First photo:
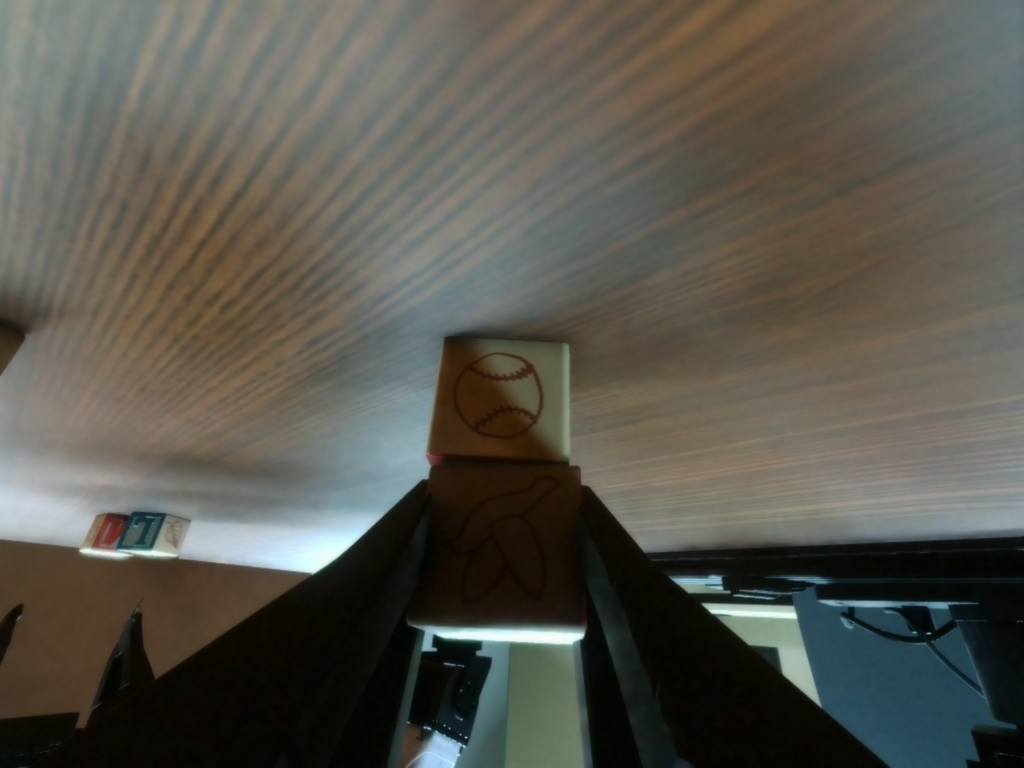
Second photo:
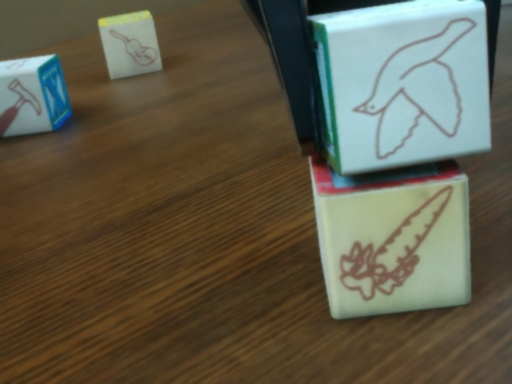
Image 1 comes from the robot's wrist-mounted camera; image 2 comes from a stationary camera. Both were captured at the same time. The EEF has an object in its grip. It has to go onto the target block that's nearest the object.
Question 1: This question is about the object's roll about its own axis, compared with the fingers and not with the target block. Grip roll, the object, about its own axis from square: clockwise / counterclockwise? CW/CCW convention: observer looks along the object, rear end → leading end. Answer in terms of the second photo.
counterclockwise
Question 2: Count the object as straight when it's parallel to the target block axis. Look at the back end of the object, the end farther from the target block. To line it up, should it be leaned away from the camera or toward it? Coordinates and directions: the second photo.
Toward it
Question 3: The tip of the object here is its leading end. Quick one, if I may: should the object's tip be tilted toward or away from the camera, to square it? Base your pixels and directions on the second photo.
Away
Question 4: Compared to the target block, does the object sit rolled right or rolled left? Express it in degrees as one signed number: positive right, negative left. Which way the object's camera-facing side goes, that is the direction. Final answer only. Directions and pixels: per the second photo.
6.5
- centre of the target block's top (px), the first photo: (498, 478)
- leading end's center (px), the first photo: (511, 488)
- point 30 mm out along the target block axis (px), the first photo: (487, 625)
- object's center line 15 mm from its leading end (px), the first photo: (507, 556)
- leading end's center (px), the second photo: (395, 150)
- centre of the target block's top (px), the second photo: (381, 161)
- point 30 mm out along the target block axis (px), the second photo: (370, 22)
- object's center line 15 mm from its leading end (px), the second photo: (389, 80)
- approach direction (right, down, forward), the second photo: [0.14, 0.91, 0.39]
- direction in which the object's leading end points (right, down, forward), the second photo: [0.13, 0.95, 0.29]
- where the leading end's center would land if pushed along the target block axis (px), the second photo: (396, 159)
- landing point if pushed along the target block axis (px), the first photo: (511, 479)
